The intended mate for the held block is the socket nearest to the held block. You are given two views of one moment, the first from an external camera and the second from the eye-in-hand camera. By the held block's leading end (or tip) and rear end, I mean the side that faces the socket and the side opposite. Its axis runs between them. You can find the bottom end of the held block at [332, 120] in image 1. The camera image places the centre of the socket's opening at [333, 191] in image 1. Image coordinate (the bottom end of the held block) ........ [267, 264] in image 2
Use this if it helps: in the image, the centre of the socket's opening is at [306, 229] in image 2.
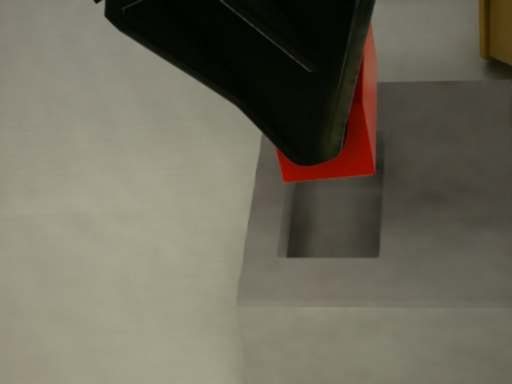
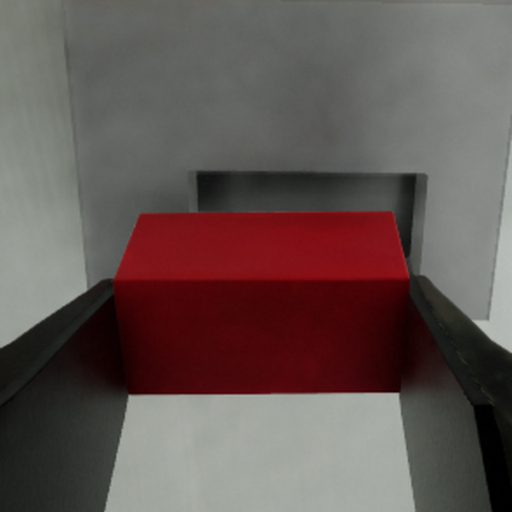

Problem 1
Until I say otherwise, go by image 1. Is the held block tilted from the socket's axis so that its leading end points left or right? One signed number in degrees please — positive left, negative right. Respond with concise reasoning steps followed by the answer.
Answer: Leading end at [332, 120]
10 mm back along its center line: [327, 92]
If it were straight, that would be at [330, 92]
The difference has a component of 3.1 px left
At about 3.63 px/mm, that's 3.1 / 3.63 = 0.9 mm
Its rear end leans asin(0.9 / 10) = 5° that way, so its leading end points right
=> -5

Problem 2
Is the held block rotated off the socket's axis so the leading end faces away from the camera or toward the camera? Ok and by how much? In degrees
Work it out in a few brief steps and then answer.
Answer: Leading end at [332, 120]
10 mm back along its center line: [327, 92]
If it were straight, that would be at [330, 92]
The difference has a component of 0.3 px away from the camera
At about 2.24 px/mm, that's 0.3 / 2.24 = 0.1 mm
Its rear end leans asin(0.1 / 10) = 1° that way, so its leading end points toward the camera
=> toward, 1°

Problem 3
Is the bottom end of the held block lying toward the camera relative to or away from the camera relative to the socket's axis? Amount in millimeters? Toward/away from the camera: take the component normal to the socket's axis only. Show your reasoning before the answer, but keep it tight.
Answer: Image 1: leading end at [332, 120], socket at [333, 191]
Image 2: leading end at [267, 264], socket at [306, 229]
Let g be the gap along the axis, d the offset away from image 1's camera, and s the offset to the right in image 1
s ≈ 1.5 mm
In image 1 it looks 19.8 mm out along the axis: 0.74 g + 0.67 d = 19.8
In image 2 it looks -8.2 mm across the axis (right is positive): -1.0 d - 0.06 s = -8.2
Solving: g = 19.4 mm, d = 8.1 mm
=> away, 8.1 mm

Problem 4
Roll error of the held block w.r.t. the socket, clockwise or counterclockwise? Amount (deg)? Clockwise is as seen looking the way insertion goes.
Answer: counterclockwise, 1°

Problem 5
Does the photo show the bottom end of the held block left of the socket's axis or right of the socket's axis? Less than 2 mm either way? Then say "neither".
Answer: neither

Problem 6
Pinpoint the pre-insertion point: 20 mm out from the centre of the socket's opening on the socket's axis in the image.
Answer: [328, 138]

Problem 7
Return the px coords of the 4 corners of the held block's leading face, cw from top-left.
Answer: [294, 71], [377, 62], [375, 175], [283, 184]

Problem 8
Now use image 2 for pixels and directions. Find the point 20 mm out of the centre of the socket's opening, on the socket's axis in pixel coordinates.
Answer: [308, 269]

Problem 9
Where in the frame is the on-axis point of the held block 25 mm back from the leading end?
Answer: [263, 338]

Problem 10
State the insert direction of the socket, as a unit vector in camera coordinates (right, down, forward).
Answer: [-0.01, -0.37, 0.93]

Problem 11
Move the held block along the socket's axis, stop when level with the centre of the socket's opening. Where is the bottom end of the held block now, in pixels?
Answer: [270, 227]

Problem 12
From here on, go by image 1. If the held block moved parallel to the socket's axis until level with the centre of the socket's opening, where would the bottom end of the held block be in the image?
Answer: [337, 172]

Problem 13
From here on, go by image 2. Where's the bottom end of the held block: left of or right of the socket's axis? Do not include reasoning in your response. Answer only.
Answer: left

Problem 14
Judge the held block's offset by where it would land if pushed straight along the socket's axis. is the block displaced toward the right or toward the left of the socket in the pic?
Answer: toward the left
